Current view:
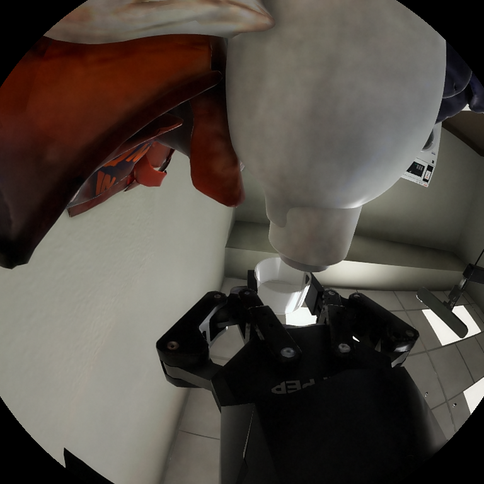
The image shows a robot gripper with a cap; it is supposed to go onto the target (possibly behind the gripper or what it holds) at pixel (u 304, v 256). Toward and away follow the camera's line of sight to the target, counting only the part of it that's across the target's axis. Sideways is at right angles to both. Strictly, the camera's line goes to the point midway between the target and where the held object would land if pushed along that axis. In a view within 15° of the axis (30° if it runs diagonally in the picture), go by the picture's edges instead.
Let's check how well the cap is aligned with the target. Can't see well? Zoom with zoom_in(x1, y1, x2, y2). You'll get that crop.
zoom_in(210, 170, 370, 330)
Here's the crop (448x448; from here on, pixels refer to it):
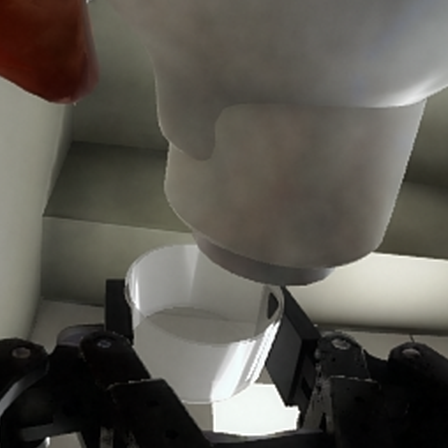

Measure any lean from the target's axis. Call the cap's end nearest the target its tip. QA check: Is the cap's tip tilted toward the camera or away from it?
The tip is tilted 3° toward the camera.

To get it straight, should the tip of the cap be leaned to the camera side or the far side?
Lean it 3° to the far side.

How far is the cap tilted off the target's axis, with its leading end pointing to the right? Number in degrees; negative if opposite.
-1
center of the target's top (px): (266, 241)
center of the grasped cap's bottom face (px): (205, 288)
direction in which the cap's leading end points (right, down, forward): [0.03, -0.86, -0.51]
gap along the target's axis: 18.3 mm
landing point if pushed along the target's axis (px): (217, 233)
